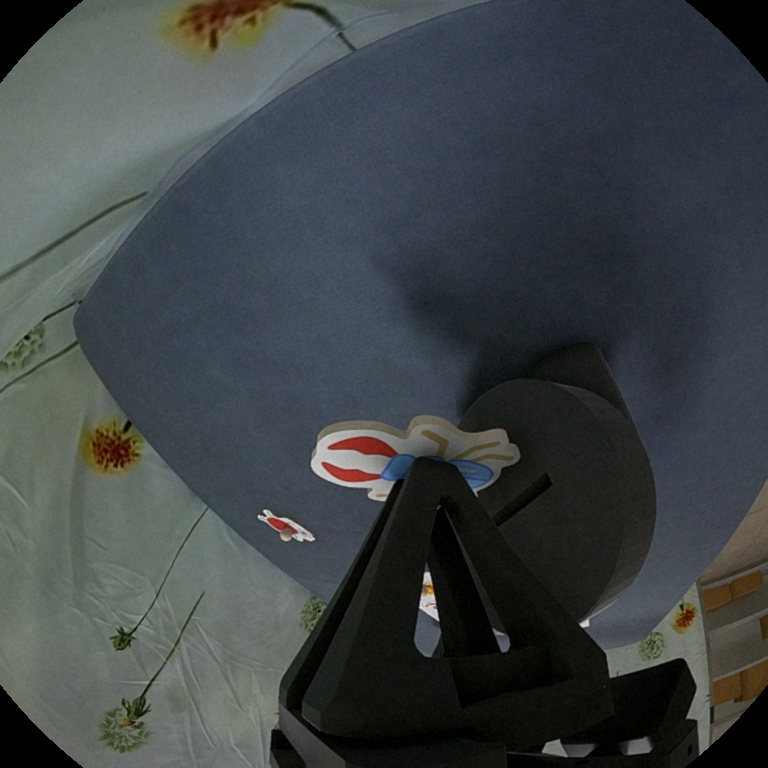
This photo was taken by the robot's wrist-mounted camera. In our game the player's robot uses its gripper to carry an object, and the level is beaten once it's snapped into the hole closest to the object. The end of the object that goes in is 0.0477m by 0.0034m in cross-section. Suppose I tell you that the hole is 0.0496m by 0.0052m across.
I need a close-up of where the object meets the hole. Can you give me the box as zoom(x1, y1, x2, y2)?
zoom(230, 290, 570, 630)
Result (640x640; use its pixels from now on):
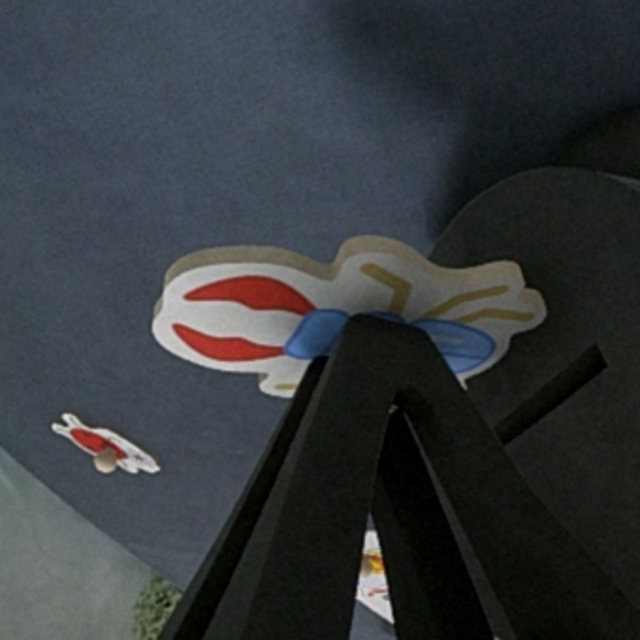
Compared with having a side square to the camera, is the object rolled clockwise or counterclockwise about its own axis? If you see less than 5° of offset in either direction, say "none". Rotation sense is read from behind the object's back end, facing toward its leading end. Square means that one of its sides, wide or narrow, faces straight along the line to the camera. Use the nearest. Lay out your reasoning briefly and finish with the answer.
Across its leading end, its midline runs from (496, 345) to (499, 360)
Square to the camera, that would run from (499, 344) to (496, 361)
So it's rolled about 35° counterclockwise
Answer: counterclockwise
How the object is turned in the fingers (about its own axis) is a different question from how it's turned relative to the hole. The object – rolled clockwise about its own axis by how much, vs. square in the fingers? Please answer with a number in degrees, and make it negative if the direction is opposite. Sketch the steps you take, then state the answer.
Across its leading end, its midline runs from (496, 345) to (499, 360)
Square in the fingers, that would run from (496, 345) to (499, 360)
So it's rolled about 0°
Answer: 0
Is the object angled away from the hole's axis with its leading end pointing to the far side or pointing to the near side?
near side
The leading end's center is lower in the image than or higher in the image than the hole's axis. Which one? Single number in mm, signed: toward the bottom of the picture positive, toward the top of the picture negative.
-13.8
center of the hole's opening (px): (520, 419)
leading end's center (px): (497, 353)
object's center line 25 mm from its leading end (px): (387, 338)
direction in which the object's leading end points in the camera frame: [0.94, 0.23, 0.26]
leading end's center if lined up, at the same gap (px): (504, 421)
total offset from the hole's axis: 13.9 mm
